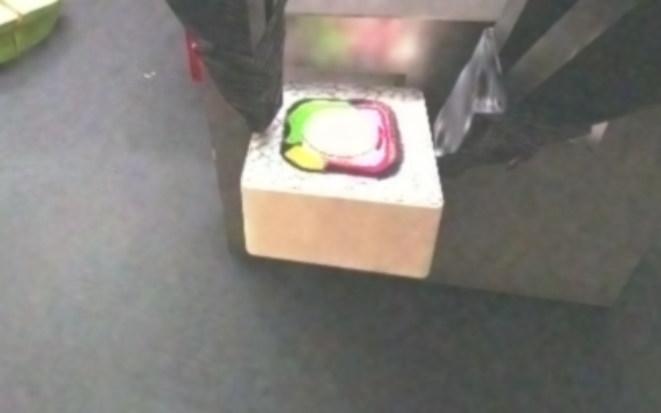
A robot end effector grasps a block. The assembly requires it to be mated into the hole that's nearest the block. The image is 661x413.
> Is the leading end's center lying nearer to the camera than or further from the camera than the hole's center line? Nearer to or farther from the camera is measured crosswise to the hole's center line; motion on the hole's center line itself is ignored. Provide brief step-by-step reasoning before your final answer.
Leading end at (340, 116), hole at (322, 104)
Gap along the axis ≈ 2.7 mm
Pushed straight in, it lands at (340, 109)
Its miss has a component of 3.3 px further from the camera
Scale that way ≈ 2.92 px/mm
Offset = 3.3 / 2.92 = 1.1 mm
So: further

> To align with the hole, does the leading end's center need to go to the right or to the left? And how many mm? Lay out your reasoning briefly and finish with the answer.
Leading end at (340, 116), hole at (322, 104)
Gap along the axis ≈ 2.7 mm
Pushed straight in, it lands at (340, 109)
Its miss has a component of 18.5 px to the right
Scale that way ≈ 3.96 px/mm
Offset = 18.5 / 3.96 = 4.7 mm
So: left, 4.7 mm

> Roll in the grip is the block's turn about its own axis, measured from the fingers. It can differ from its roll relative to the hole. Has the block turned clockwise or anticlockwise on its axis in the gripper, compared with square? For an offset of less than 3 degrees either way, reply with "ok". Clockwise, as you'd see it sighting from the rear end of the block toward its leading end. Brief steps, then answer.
Across its leading end, its midline runs from (268, 110) to (417, 122)
Square in the fingers, that would run from (268, 101) to (414, 131)
So it's rolled about 9° anticlockwise
So: anticlockwise

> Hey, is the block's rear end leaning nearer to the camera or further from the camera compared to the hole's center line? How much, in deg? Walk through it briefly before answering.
If it were straight, the block would be seen about 42° from end-on
It's seen about 39° from end-on
Its rear end leans 42 - 39 = 3° nearer to the camera, so its leading end points further from the camera
So: nearer, 3 degrees

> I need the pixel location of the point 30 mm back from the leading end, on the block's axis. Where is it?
(335, 207)

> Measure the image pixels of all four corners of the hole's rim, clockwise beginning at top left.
(244, 64), (406, 72), (397, 143), (251, 131)

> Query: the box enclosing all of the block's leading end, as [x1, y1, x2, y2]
[267, 78, 422, 153]

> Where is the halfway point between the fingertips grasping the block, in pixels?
(349, 144)

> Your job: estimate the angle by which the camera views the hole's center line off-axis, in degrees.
41 degrees

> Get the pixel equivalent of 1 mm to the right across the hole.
3.9

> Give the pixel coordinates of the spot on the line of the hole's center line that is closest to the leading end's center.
(321, 111)

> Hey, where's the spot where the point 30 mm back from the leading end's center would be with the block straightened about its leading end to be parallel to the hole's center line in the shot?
(335, 214)
